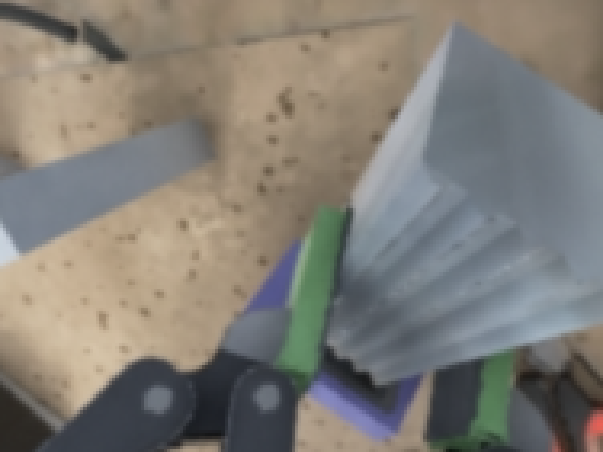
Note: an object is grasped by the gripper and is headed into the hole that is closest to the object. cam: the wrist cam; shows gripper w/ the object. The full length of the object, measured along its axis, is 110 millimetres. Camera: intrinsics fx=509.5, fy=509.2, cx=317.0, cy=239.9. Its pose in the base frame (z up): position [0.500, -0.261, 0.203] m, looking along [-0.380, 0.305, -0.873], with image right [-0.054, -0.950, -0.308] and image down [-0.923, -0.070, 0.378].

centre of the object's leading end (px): (348, 317)
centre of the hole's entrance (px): (350, 334)
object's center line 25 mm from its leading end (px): (369, 299)
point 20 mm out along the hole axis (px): (366, 318)
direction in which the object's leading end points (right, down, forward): [-0.19, 0.35, 0.92]
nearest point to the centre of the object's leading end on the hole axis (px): (366, 318)
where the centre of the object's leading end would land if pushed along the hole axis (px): (334, 333)
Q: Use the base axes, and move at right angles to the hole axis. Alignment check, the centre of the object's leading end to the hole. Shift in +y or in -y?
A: -y
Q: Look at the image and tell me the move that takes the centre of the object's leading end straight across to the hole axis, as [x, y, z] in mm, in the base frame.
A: [-1.5, -5.6, -2.7]
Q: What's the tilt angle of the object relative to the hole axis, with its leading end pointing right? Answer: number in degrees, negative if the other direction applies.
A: 1
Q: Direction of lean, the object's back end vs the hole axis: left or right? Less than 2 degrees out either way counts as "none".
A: none
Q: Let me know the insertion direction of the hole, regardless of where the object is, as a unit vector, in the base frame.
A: [-0.73, 0.44, -0.52]
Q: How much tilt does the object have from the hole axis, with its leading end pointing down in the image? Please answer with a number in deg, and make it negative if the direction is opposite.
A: -6
